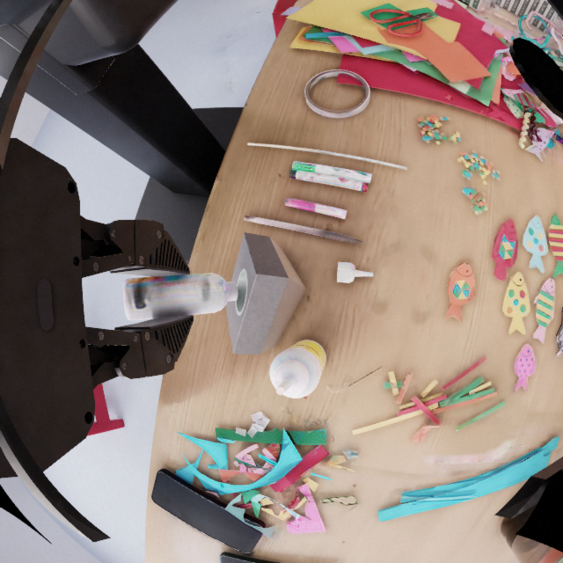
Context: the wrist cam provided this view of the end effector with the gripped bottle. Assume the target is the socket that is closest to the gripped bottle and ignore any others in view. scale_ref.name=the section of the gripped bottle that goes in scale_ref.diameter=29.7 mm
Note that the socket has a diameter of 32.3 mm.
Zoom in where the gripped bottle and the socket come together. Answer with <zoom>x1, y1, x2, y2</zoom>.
<zoom>100, 200, 300, 400</zoom>
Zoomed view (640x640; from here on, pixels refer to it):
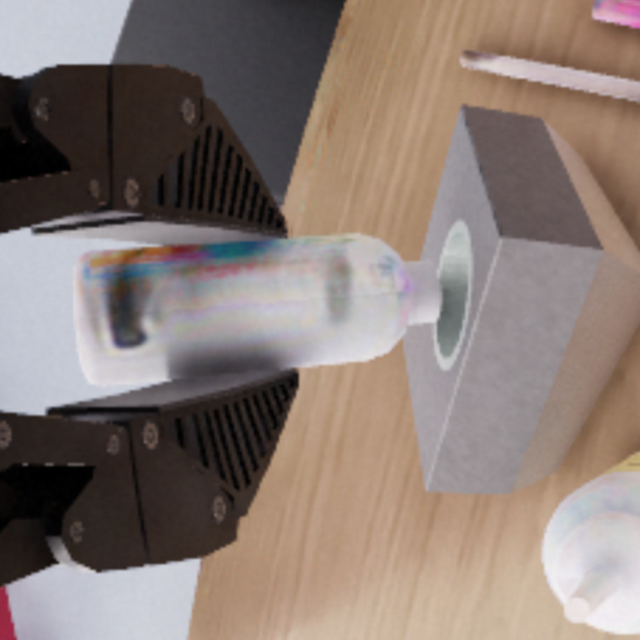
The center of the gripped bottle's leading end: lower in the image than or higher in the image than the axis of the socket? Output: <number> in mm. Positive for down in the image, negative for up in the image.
-0.4
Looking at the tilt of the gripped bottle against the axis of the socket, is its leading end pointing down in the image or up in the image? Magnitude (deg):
up, 10°
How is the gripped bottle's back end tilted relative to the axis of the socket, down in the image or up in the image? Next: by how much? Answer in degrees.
down, 10°
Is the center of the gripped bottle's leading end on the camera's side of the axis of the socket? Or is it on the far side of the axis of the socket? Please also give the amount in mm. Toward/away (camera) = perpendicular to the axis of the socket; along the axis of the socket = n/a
Can't tell exactly from this view: somewhere between 12.0 mm to the camera's side and 1.0 mm to the far side. I'd look again from closer, or from another side.
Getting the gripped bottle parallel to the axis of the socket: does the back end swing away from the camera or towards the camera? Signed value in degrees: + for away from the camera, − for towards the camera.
6
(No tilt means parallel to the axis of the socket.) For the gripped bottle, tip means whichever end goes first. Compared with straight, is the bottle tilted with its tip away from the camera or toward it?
It's tilted with its tip away from the camera.
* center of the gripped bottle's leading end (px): [431, 291]
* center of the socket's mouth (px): [451, 295]
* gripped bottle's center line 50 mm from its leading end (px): [231, 307]
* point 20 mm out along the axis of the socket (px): [373, 286]
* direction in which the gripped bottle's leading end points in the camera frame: [0.88, -0.07, 0.47]
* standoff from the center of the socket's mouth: 5.7 mm
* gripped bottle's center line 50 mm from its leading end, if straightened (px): [231, 269]
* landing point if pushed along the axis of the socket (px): [453, 293]
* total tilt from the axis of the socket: 12°
